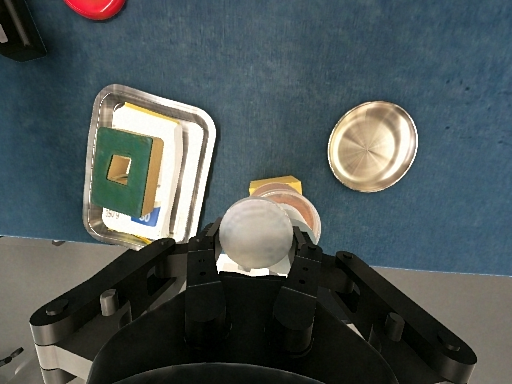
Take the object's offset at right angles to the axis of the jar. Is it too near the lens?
Yes
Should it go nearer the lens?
No
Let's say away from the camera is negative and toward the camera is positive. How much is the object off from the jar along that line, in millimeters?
+20.2 mm
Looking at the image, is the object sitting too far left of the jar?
Yes
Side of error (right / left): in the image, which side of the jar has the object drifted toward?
Left
